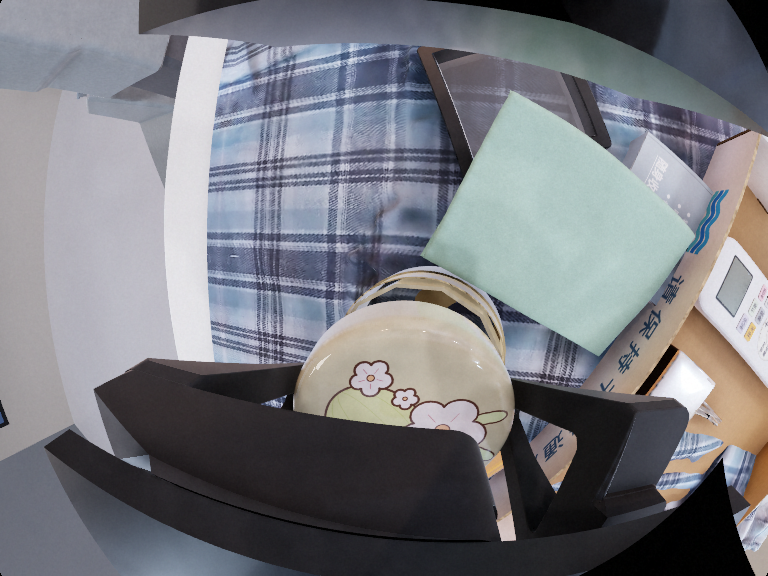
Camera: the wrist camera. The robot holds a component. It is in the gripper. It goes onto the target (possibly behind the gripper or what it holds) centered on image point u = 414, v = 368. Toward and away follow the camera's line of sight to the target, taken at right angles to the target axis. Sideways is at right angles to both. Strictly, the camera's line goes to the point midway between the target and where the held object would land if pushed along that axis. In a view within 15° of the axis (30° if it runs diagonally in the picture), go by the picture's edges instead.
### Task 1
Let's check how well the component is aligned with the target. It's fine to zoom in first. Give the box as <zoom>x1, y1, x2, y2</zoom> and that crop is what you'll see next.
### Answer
<zoom>230, 206, 600, 576</zoom>
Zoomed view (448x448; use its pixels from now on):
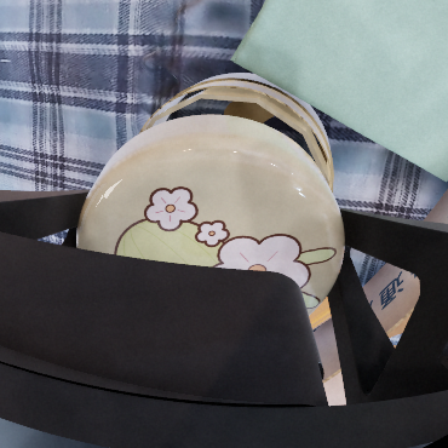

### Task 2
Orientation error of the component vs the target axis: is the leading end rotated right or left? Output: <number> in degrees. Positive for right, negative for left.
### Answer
-14

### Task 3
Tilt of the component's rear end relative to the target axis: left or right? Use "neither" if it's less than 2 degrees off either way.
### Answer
right

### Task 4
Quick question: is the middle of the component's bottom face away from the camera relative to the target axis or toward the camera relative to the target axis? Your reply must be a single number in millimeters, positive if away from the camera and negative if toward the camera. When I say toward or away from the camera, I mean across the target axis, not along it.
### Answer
6.0

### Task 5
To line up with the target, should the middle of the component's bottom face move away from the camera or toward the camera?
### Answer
toward

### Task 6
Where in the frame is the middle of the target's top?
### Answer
(222, 197)

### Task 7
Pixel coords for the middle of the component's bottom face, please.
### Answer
(210, 232)

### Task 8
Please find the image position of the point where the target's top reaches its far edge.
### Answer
(184, 270)

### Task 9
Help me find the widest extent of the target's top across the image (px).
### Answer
204 px

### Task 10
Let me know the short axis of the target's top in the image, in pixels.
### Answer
184 px

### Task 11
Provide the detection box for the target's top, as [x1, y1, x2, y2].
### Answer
[127, 93, 328, 282]

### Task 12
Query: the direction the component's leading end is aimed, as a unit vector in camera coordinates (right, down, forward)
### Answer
[0.07, -0.27, 0.96]

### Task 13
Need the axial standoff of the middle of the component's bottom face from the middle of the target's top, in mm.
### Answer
13.0 mm

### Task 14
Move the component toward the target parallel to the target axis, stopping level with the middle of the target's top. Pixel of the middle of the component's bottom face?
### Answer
(220, 213)
